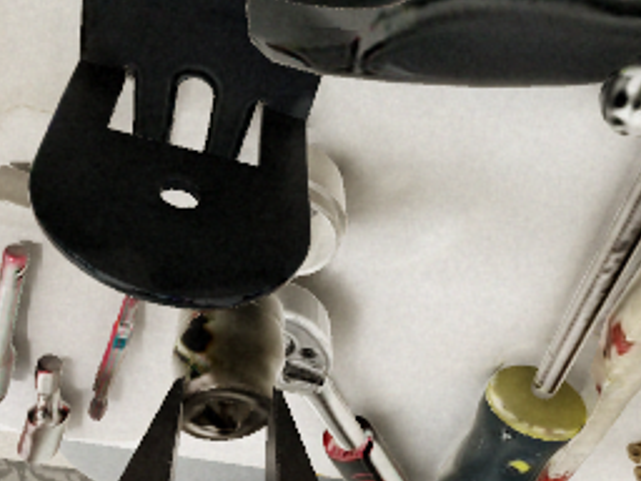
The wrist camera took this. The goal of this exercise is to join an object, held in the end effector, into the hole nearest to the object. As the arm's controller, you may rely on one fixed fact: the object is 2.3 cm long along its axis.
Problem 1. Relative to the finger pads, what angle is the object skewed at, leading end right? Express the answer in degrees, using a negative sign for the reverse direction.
0
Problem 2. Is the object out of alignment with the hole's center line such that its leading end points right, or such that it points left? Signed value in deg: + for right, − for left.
-1
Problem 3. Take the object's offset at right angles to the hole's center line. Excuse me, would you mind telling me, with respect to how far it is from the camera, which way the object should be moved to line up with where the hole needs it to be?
Farther from the camera
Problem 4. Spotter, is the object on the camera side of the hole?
Yes
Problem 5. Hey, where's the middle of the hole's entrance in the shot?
[287, 239]
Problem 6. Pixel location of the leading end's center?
[231, 316]
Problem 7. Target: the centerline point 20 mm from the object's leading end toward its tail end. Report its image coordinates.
[224, 407]
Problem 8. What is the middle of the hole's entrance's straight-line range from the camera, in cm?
14.3 cm
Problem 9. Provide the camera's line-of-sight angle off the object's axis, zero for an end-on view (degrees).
48°
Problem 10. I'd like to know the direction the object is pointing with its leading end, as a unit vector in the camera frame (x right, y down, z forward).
[0.02, -0.74, 0.67]
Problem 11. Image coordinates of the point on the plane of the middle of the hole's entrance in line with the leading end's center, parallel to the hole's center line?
[240, 215]
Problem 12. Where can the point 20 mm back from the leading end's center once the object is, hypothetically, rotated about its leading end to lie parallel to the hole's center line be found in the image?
[222, 407]
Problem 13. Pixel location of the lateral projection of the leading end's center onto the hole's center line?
[285, 340]
